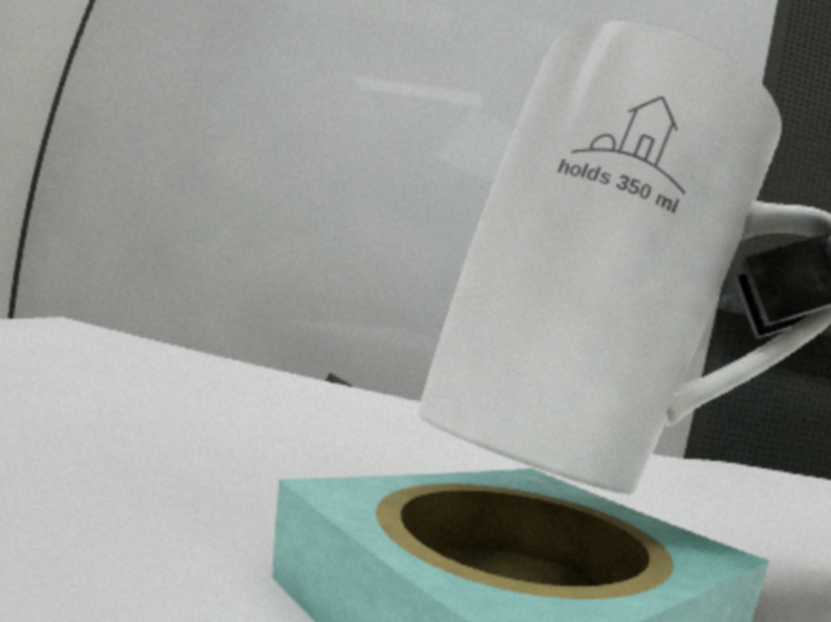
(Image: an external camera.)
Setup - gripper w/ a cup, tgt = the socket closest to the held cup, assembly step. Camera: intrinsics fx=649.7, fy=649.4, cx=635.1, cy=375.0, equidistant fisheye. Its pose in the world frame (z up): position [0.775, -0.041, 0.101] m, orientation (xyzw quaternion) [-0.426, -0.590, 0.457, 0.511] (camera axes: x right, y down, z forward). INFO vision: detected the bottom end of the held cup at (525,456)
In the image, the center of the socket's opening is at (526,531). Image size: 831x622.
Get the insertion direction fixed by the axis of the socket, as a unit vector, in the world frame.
[0.00, 0.00, -1.00]

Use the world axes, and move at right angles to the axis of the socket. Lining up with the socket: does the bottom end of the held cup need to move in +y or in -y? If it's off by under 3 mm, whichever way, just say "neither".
+y

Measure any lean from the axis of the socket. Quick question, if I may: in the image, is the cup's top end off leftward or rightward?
It is off 8° rightward.

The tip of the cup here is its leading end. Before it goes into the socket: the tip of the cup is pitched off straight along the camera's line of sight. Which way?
Toward the lens

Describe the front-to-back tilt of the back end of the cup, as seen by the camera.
Leaning away from the camera

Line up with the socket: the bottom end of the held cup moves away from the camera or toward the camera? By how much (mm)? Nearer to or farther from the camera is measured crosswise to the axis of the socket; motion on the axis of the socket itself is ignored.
2.7 mm toward
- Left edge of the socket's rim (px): (403,505)
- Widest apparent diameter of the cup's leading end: 231 px
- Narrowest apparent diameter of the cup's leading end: 14 px
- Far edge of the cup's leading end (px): (525,449)
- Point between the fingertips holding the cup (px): (749,301)
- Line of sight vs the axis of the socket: 71°
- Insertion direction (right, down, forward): [-0.21, 0.98, 0.06]
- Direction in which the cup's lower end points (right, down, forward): [-0.33, 0.94, -0.11]
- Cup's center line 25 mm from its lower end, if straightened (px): (541,375)
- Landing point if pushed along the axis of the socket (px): (511,526)
